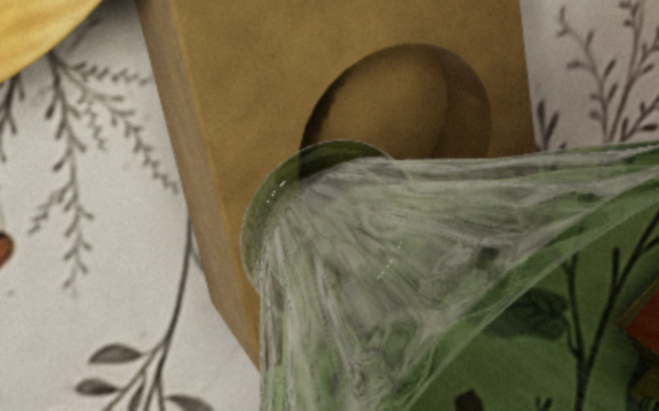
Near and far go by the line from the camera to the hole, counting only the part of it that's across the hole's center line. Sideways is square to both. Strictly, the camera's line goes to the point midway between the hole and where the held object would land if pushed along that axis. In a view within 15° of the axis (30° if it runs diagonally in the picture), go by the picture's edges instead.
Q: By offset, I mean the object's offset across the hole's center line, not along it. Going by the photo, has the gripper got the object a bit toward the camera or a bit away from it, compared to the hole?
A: A bit toward the camera, 5 mm.
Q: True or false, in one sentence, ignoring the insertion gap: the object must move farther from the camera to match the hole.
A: True, it must move farther from the camera.
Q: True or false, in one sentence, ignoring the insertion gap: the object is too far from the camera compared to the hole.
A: False, it is not too far from the camera.
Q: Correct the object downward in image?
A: No
